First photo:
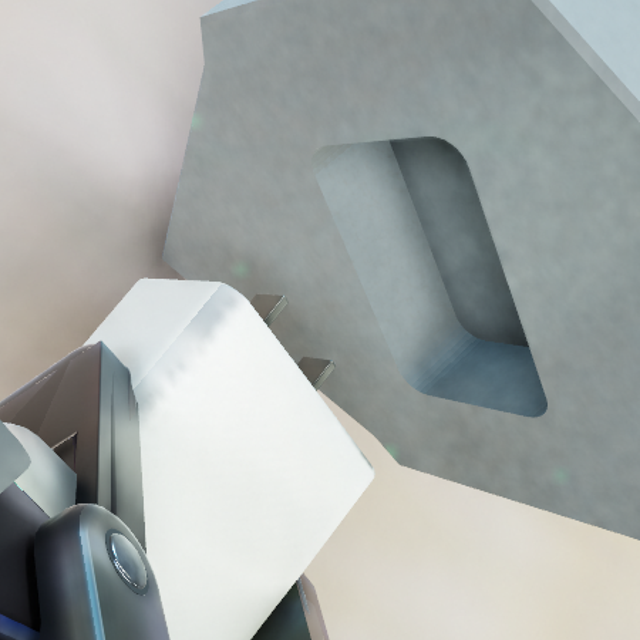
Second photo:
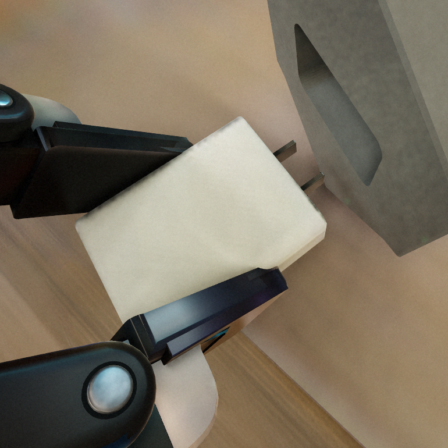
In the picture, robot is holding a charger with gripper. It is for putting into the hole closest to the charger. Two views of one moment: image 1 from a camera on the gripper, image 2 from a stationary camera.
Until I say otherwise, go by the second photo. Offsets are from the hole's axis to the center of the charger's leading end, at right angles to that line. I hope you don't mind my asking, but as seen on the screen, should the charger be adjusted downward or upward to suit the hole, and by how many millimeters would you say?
Upward, 10 mm

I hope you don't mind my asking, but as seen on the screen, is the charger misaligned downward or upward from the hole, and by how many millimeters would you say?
Downward, 10 mm

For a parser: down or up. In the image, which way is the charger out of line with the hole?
down

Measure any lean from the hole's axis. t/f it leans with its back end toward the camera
true

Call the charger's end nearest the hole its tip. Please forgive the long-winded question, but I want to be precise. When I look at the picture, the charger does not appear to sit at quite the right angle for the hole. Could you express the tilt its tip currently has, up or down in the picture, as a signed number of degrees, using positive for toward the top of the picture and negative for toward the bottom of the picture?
+9°

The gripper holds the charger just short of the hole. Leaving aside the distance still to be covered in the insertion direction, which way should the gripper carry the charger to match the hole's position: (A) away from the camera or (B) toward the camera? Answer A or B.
B
